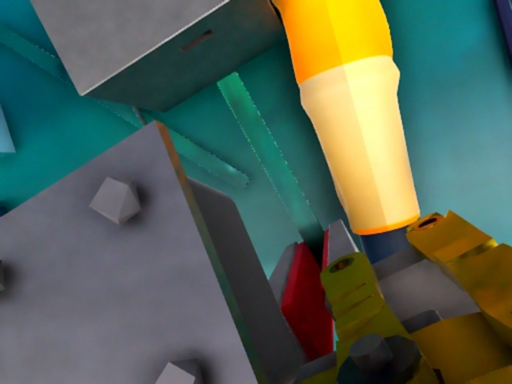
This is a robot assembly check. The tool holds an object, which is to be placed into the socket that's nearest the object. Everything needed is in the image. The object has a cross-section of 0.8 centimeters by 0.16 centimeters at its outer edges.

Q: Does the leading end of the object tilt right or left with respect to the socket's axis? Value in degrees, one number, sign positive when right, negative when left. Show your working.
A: Leading end at [226, 77]
50 mm back along its center line: [293, 199]
If it were straight, that would be at [292, 200]
The difference has a component of 1.9 px right
At about 2.81 px/mm, that's 1.9 / 2.81 = 0.7 mm
Its tail end leans asin(0.7 / 50) = 1° that way, so its leading end points left
So: -1

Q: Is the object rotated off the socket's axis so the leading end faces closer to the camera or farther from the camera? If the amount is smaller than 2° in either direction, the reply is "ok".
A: ok

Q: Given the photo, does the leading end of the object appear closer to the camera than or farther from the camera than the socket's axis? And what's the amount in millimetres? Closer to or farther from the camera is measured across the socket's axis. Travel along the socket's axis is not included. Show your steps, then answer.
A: Leading end at [226, 77], socket at [196, 41]
Gap along the axis ≈ 15.7 mm
Pushed straight in, it lands at [206, 38]
Its miss has a component of 2.0 px farther from the camera
Scale that way ≈ 1.01 px/mm
Offset = 2.0 / 1.01 = 2.0 mm
So: 2.0 mm farther
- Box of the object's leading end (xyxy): [216, 71, 236, 83]
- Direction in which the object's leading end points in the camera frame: [-0.48, -0.88, 0.02]
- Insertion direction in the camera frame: [-0.47, -0.88, 0.02]
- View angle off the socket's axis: 70°
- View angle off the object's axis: 75°
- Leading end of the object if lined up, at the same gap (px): [217, 80]
